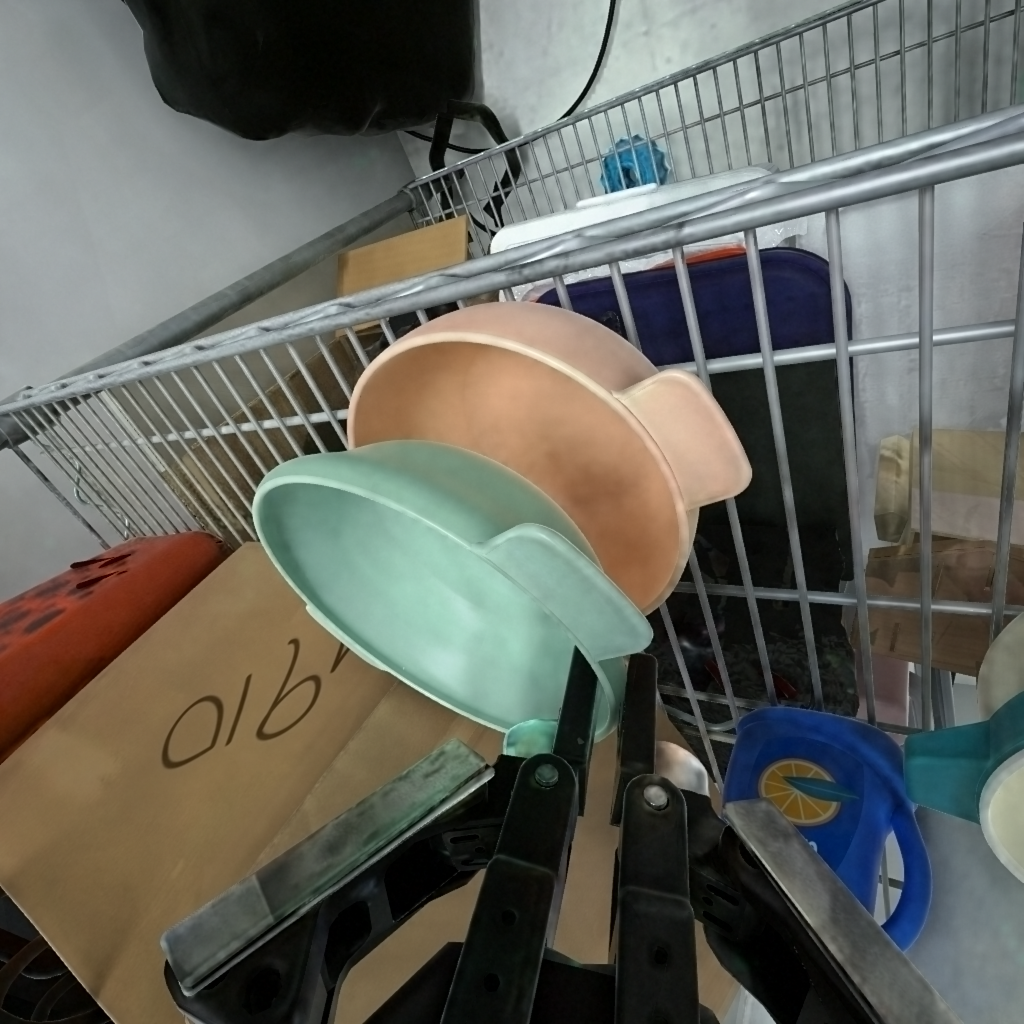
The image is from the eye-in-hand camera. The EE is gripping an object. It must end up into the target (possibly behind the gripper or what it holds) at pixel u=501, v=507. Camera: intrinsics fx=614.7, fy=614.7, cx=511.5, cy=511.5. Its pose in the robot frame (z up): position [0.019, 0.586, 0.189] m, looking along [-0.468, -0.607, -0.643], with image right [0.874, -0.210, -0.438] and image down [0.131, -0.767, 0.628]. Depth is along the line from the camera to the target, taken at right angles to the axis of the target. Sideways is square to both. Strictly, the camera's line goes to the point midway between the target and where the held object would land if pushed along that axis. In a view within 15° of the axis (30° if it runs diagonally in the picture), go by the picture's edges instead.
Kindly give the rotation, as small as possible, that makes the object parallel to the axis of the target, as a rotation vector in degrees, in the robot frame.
[-7, 4, 0]

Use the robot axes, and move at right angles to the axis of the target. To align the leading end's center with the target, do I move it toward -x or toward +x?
+x

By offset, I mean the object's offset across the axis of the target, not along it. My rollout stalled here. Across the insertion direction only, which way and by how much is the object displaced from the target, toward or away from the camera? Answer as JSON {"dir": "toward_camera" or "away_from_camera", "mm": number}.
{"dir": "away_from_camera", "mm": 6}

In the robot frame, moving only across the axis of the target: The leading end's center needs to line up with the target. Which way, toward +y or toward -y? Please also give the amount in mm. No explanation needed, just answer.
+y, 5 mm

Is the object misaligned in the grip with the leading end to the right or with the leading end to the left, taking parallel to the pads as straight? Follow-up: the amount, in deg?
Right, 16.1°

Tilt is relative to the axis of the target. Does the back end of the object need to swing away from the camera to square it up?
No

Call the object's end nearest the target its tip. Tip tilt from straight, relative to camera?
7.7° toward the camera.

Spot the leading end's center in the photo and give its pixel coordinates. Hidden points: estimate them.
(487, 535)

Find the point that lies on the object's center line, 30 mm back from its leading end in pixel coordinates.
(436, 608)

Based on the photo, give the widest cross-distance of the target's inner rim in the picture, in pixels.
362 px

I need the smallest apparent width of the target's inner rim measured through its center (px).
238 px

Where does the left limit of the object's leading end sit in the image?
(384, 464)

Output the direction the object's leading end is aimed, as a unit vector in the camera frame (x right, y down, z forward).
[0.47, -0.70, 0.53]

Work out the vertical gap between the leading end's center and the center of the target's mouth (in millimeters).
8 mm

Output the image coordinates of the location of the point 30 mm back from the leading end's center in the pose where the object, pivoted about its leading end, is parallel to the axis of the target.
(439, 602)

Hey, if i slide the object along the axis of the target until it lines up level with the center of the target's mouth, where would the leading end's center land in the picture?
(498, 518)
